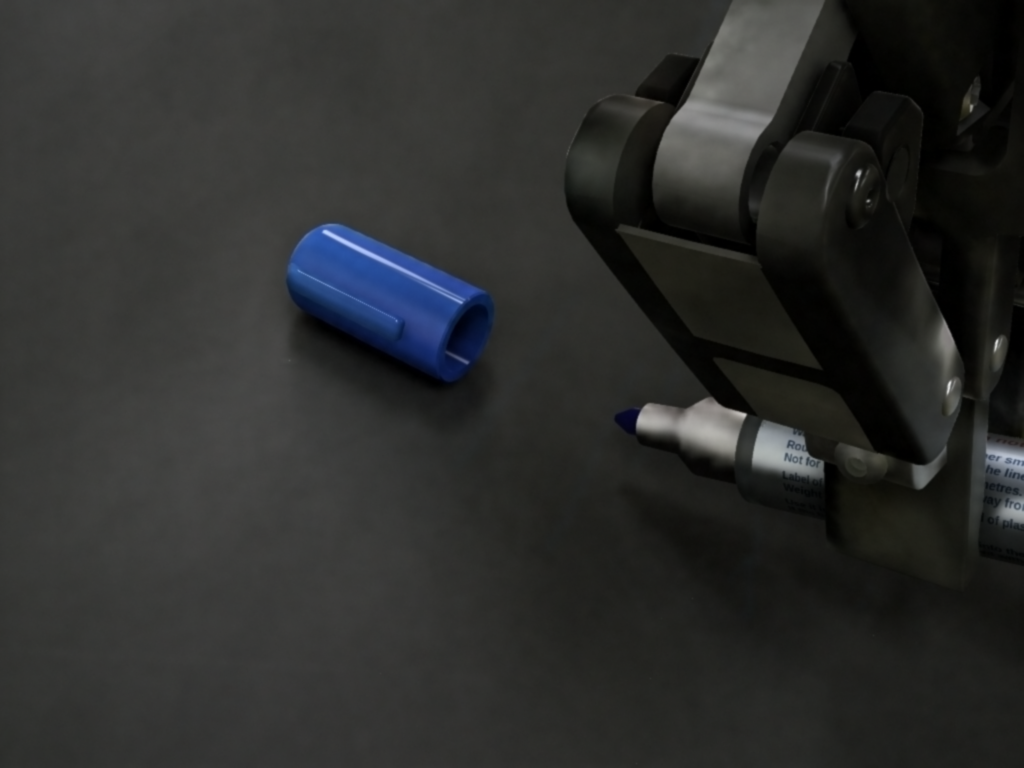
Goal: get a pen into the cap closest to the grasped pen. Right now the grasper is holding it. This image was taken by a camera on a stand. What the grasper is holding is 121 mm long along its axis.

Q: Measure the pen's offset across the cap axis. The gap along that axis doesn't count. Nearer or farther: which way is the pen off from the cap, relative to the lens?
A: Nearer

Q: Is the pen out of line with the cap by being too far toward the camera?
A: Yes

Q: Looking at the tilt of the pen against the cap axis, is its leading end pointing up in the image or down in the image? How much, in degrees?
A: down, 12°

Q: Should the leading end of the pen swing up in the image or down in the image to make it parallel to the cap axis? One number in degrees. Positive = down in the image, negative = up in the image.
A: -12

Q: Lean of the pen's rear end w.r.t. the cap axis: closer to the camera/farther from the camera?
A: closer

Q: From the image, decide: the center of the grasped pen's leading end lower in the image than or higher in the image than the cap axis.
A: lower

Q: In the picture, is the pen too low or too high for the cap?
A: It's too low in the picture.

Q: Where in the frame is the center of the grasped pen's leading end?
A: [615, 417]

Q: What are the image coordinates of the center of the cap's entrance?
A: [466, 338]

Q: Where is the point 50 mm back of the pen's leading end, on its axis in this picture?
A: [895, 475]

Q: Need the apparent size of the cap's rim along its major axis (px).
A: 74 px

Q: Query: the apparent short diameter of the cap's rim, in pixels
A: 31 px

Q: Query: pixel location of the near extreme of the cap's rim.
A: [452, 330]

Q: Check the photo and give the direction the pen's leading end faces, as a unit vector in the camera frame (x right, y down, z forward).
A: [-0.81, -0.16, 0.57]

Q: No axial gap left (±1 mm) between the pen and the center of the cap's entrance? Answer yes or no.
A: no

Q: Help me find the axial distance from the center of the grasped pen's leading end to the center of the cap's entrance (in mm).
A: 31.9 mm

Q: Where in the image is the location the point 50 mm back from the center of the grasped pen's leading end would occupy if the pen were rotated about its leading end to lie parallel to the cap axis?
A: [887, 550]

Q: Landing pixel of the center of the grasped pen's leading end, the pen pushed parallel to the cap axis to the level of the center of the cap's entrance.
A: [461, 342]

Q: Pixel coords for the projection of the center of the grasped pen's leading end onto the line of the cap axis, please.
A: [620, 412]

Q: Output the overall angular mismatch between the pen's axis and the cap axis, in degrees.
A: 18°
